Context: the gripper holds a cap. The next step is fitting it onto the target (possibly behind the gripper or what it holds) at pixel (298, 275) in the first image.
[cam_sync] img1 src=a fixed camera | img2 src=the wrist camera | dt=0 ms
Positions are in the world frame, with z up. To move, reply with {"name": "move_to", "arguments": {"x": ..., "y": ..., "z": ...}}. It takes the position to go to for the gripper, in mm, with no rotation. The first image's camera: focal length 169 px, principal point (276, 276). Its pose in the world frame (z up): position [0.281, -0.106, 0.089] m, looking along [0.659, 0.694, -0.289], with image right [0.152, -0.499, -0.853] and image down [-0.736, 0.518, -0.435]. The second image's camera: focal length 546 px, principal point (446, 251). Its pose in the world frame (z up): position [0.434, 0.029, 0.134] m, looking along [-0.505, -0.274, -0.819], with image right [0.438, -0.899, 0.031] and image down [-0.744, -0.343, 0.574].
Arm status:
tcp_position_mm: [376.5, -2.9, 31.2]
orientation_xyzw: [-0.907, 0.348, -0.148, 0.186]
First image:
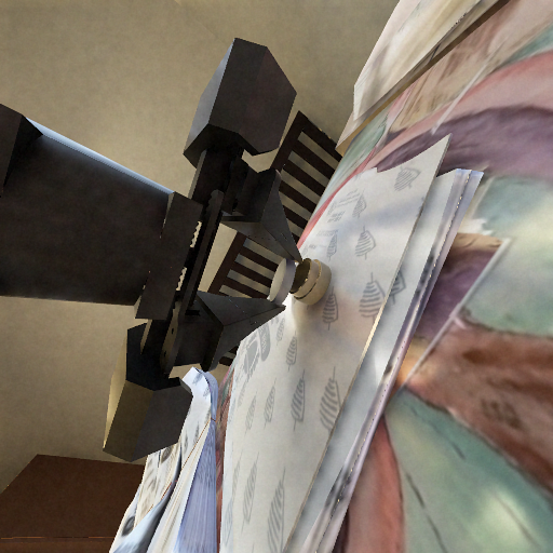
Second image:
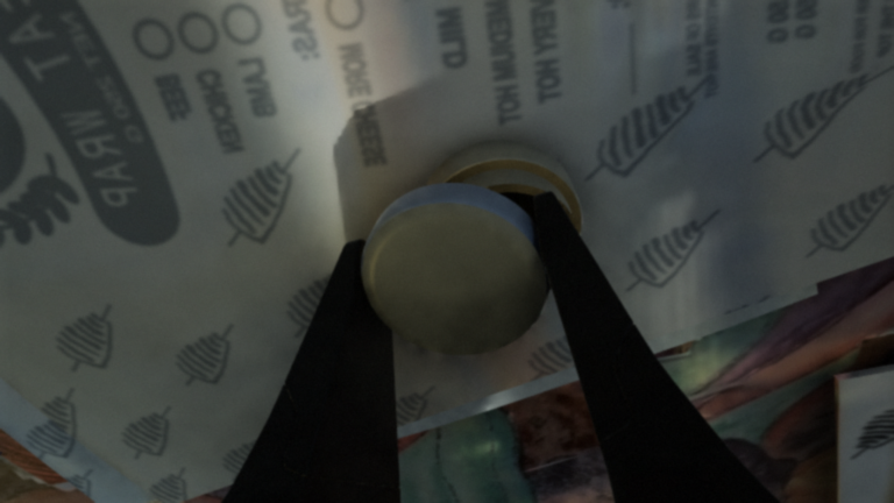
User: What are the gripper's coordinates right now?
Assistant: [376.5, -2.9, 31.2]

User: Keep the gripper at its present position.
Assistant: {"name": "move_to", "arguments": {"x": 376.5, "y": -2.9, "z": 31.2}}
